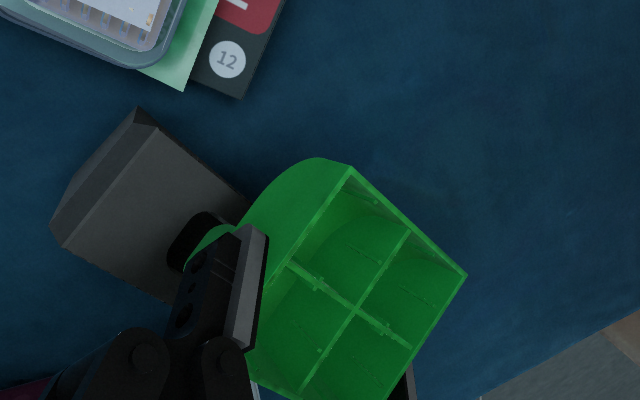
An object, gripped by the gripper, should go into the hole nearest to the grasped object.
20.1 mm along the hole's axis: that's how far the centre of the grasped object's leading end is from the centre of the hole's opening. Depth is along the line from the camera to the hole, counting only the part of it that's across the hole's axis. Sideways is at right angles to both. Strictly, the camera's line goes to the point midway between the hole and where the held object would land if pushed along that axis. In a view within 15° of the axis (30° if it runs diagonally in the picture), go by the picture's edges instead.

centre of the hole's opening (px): (233, 268)
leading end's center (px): (255, 282)
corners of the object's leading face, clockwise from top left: (219, 215), (324, 287), (287, 341), (173, 277)
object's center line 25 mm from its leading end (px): (279, 308)
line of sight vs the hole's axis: 33°
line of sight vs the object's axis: 30°
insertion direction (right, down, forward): [-0.60, -0.18, 0.78]
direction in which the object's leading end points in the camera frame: [-0.46, -0.21, 0.86]
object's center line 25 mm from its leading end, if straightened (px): (289, 305)
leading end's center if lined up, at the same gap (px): (255, 283)
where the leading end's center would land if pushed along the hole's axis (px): (233, 267)
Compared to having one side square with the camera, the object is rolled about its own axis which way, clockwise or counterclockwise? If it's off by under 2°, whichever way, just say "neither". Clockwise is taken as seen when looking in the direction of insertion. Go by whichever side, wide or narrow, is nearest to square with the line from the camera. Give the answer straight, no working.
counterclockwise
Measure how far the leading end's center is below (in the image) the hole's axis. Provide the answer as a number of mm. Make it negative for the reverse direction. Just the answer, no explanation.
-0.1
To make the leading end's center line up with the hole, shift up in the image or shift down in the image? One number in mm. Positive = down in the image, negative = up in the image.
0.1
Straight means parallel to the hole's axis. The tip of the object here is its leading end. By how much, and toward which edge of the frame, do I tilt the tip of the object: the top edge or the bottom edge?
7° toward the bottom edge
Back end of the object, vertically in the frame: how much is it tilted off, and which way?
7°, down
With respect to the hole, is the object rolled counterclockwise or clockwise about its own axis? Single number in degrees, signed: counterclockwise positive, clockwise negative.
2
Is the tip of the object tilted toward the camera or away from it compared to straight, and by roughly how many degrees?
Away from the camera, 7°
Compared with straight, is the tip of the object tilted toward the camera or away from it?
The tip is tilted 7° away from the camera.
